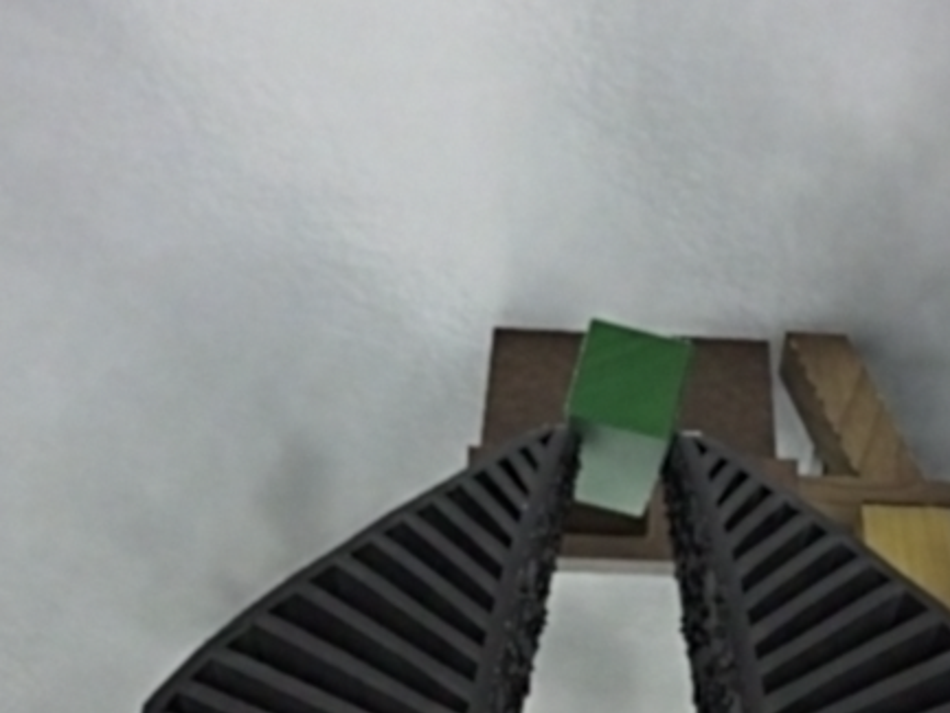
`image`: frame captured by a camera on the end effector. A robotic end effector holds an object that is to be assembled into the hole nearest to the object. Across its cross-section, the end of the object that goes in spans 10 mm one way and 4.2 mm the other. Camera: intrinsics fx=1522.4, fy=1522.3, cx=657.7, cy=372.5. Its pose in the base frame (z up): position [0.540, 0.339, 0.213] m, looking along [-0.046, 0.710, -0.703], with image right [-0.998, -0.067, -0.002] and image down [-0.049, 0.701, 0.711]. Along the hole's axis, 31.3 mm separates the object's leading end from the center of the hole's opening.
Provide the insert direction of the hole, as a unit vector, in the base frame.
[0.00, 0.85, -0.53]
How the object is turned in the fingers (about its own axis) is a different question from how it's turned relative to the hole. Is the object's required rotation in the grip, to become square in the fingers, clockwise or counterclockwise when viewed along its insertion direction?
Counterclockwise
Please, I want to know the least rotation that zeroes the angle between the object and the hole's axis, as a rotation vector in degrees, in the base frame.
[0, 0, 0]
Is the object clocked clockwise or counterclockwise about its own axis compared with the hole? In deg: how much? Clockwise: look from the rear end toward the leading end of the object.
12° clockwise
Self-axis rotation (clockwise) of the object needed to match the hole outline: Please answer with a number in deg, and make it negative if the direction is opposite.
-12
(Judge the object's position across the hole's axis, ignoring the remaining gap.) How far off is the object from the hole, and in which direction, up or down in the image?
2 mm down
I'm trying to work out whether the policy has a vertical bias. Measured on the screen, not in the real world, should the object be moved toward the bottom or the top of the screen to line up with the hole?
Top
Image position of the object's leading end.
(610,497)
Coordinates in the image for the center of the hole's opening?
(606,511)
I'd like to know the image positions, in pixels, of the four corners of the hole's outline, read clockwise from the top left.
(563,483), (651,487), (649,538), (561,535)
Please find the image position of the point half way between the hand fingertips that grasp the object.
(623,409)
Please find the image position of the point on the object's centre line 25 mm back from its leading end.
(615,468)
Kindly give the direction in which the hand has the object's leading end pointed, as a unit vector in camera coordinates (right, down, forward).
[-0.05, 0.22, 0.97]
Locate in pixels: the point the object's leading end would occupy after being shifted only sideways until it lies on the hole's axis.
(611,481)
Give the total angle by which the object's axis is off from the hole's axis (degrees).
0
